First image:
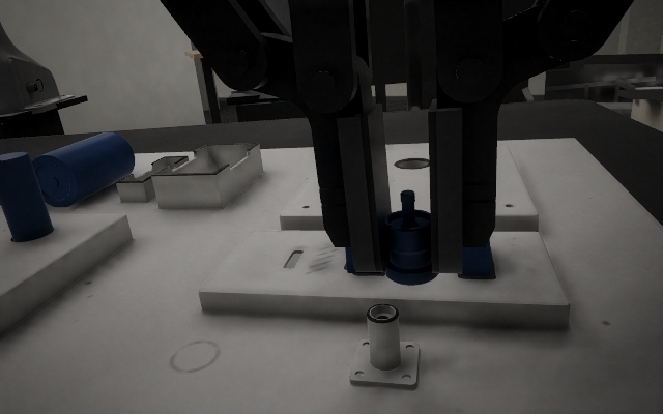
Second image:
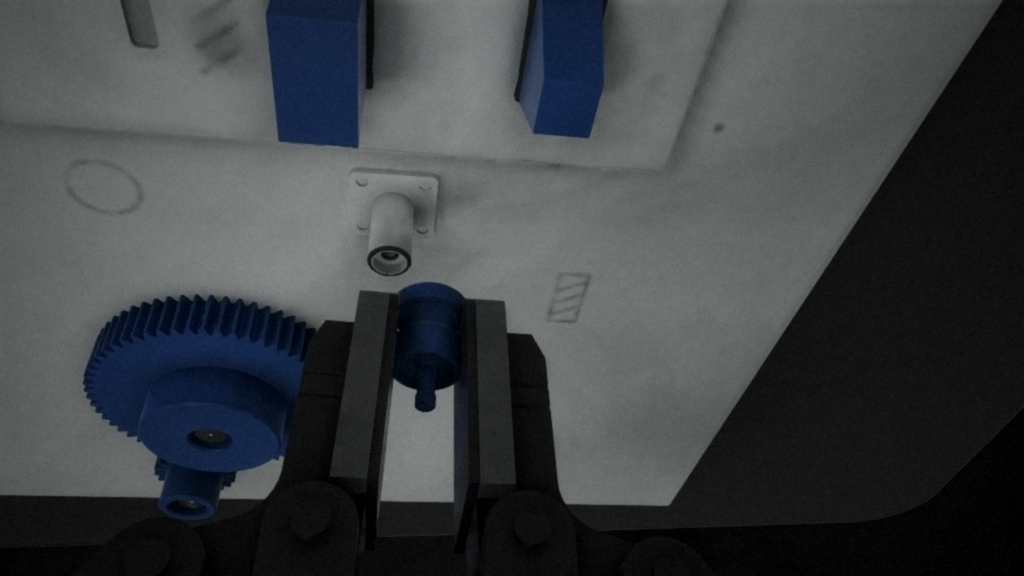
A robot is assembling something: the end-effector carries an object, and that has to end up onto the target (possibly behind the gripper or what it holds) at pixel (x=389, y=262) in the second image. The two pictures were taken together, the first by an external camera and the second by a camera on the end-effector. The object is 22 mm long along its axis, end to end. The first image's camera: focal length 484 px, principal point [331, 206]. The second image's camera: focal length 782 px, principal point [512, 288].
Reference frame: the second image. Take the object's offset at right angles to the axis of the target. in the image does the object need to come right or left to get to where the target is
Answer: left
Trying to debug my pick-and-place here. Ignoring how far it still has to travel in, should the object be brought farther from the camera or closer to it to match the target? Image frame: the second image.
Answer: Farther
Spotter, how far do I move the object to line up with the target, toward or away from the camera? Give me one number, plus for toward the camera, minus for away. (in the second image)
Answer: -2 mm
